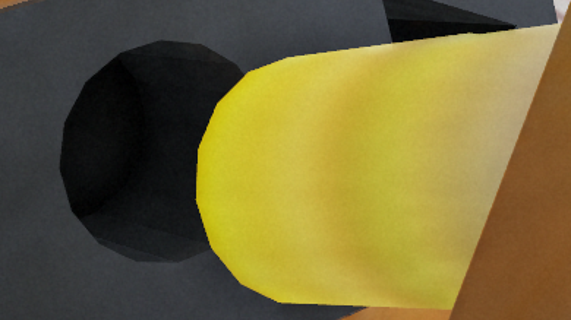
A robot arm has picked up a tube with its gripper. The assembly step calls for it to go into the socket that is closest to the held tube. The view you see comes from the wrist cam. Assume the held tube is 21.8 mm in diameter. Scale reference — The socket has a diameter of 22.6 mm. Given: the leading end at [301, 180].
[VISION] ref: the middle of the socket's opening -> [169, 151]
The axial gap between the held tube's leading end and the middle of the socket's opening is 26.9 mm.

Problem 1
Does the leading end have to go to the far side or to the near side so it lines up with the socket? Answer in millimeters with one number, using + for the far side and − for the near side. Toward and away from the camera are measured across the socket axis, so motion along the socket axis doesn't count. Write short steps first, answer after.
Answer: Leading end at [301, 180], socket at [169, 151]
Gap along the axis ≈ 26.9 mm
Pushed straight in, it lands at [171, 153]
Its miss has a component of 2.4 px to the far side
Scale that way ≈ 9.09 px/mm
Offset = 2.4 / 9.09 = 0.3 mm
Final answer: -0.3

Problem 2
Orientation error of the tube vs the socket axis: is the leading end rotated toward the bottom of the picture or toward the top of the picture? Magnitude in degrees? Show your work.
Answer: Leading end at [301, 180]
20 mm back along its center line: [441, 173]
If it were straight, that would be at [422, 204]
The difference has a component of 34.3 px toward the top of the picture
At about 12.3 px/mm, that's 34.3 / 12.3 = 2.8 mm
Its tail end leans asin(2.8 / 20) = 8° that way, so its leading end points toward the bottom of the picture
Final answer: Down, 8°

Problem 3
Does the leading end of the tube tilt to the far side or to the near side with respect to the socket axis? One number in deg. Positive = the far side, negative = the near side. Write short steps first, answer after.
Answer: If it were straight, the tube would be seen about 30° from end-on
It's seen about 34° from end-on
Its tail end leans 34 - 30 = 4° to the far side, so its leading end points to the near side
Final answer: -4

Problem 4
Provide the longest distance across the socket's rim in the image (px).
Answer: 227 px

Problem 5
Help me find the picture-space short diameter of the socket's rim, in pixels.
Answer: 206 px

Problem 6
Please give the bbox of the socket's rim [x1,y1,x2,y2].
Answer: [60, 41, 269, 262]

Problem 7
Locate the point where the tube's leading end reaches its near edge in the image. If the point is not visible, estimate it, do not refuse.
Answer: [194, 157]

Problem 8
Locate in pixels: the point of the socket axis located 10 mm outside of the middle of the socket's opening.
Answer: [213, 160]

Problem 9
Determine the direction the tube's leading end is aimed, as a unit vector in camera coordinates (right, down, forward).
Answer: [-0.71, 0.08, 0.70]
